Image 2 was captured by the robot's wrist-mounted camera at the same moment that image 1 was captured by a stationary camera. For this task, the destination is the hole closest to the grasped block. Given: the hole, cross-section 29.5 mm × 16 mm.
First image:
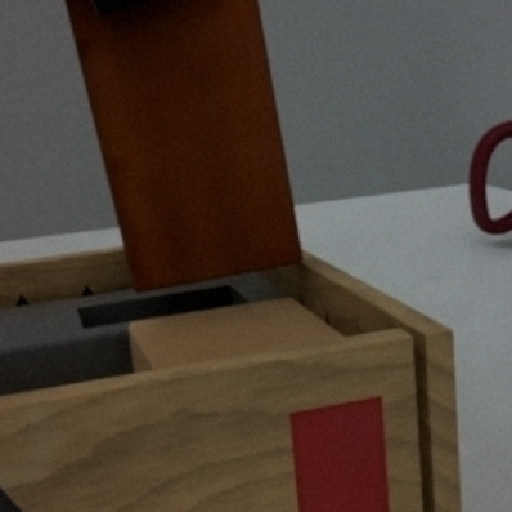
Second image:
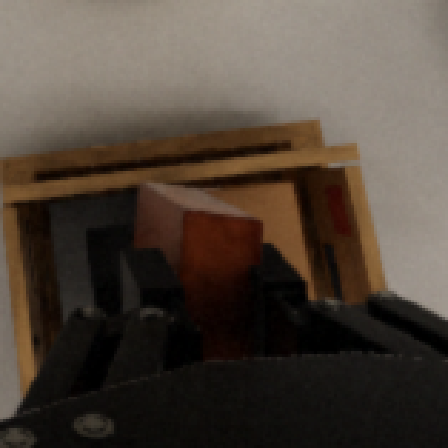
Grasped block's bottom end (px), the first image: (219, 266)
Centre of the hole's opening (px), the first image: (161, 305)
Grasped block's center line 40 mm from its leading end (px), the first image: (170, 29)
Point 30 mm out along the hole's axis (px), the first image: (141, 139)
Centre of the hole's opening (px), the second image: (125, 287)
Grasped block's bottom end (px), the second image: (163, 244)
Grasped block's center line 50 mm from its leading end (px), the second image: (208, 285)
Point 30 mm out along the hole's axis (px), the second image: (131, 300)
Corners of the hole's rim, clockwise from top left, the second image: (84, 229), (147, 221), (166, 348), (101, 355)
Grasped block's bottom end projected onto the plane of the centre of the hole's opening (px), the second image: (160, 243)
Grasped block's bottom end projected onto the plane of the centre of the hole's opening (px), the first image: (224, 310)

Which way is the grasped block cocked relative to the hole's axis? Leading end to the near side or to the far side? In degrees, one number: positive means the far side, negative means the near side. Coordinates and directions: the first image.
5.0

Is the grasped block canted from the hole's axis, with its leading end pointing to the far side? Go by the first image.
Yes

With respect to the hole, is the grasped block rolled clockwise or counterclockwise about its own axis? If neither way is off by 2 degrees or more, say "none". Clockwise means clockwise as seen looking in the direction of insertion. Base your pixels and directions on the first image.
Clockwise

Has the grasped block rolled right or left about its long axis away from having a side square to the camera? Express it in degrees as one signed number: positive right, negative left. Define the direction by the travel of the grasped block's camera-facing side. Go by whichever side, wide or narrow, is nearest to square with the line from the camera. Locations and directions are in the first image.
-4.0

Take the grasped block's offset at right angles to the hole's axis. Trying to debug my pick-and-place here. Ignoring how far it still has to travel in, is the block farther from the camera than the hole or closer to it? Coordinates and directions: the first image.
Closer

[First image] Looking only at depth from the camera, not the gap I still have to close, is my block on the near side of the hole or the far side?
It's on the near side.

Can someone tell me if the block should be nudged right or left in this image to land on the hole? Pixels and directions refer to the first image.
It should be nudged left.

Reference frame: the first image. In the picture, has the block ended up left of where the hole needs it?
No

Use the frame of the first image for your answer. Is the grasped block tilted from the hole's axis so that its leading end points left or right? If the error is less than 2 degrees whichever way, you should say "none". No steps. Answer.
Right

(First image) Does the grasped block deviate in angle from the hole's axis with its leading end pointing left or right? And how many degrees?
Right, 5.6 degrees

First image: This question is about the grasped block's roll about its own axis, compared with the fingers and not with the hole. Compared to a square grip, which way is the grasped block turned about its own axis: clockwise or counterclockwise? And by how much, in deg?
Clockwise, 9.5 degrees

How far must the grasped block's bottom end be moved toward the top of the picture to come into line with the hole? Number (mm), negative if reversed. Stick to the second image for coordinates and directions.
-10.5

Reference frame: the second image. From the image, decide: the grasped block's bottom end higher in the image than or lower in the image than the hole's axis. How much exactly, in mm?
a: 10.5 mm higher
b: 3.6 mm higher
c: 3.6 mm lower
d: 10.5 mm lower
a

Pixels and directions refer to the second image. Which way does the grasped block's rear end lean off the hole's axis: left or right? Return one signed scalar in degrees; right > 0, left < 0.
4.7

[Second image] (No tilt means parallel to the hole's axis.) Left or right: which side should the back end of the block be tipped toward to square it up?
Left

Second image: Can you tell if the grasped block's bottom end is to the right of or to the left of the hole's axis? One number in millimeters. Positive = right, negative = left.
9.4

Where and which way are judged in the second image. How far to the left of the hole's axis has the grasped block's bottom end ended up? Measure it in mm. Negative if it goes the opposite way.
-9.4
